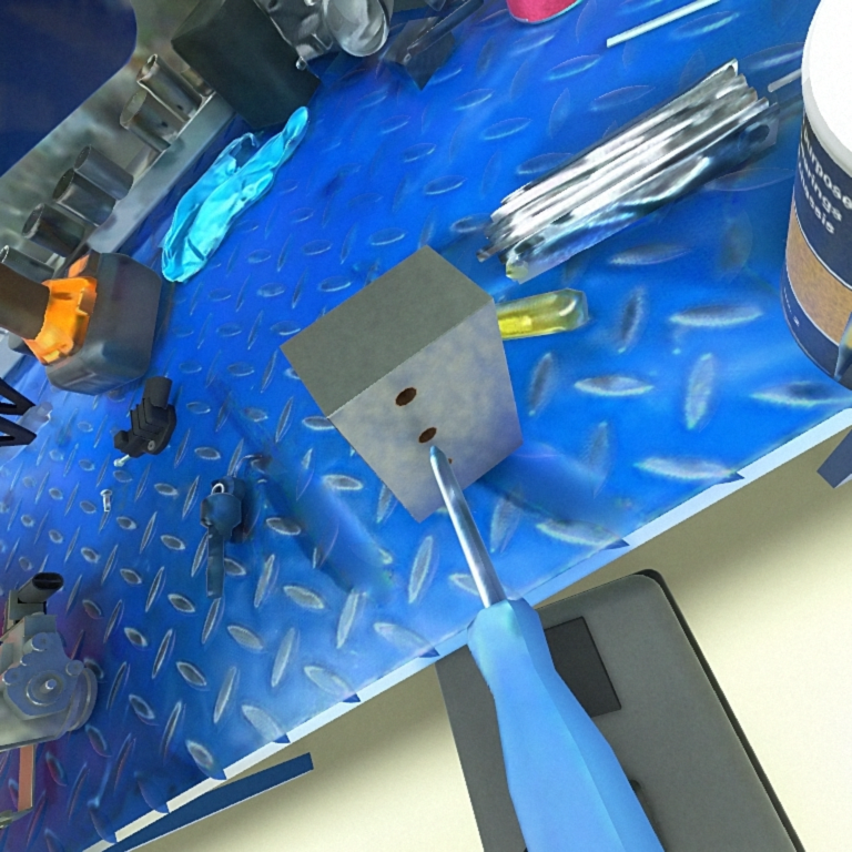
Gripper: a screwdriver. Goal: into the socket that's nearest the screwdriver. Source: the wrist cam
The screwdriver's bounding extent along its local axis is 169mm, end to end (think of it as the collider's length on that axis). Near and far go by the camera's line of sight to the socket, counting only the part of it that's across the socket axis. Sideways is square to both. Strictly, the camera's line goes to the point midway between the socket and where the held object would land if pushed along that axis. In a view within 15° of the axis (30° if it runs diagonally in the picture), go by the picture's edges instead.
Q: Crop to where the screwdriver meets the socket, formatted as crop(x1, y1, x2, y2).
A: crop(410, 410, 530, 530)
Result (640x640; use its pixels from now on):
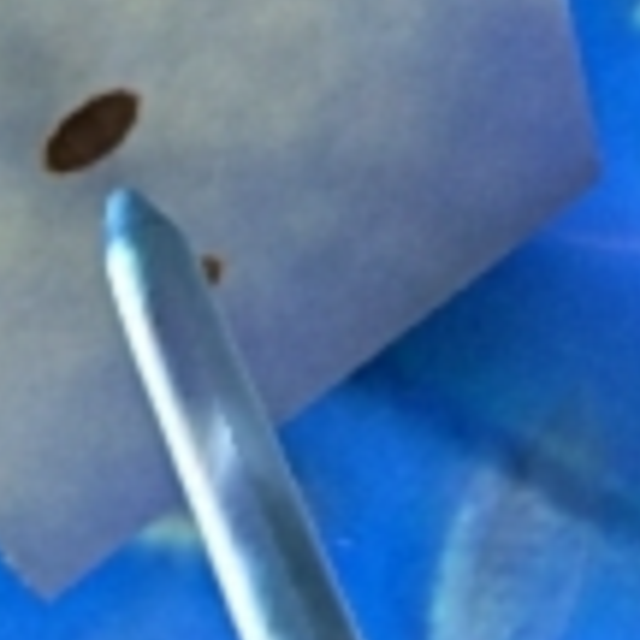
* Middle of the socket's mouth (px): (90,132)
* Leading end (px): (123,200)
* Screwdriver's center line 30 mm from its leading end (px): (246,497)
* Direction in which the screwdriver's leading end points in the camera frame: [-0.22, -0.52, 0.82]
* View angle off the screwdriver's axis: 37°
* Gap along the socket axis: 1.2 mm
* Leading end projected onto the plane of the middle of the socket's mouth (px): (113,188)
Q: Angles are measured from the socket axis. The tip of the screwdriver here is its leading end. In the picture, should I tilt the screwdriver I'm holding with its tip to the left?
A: Yes
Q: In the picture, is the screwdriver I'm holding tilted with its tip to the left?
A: No
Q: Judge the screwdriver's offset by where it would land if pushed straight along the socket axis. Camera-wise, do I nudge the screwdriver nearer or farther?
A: nearer
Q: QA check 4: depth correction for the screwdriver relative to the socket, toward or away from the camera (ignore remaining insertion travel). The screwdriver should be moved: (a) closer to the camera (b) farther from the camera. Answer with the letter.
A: a
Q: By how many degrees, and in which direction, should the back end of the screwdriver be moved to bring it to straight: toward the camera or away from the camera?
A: 23°, away from the camera
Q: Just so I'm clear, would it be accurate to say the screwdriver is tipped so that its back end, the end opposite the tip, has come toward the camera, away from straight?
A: Yes
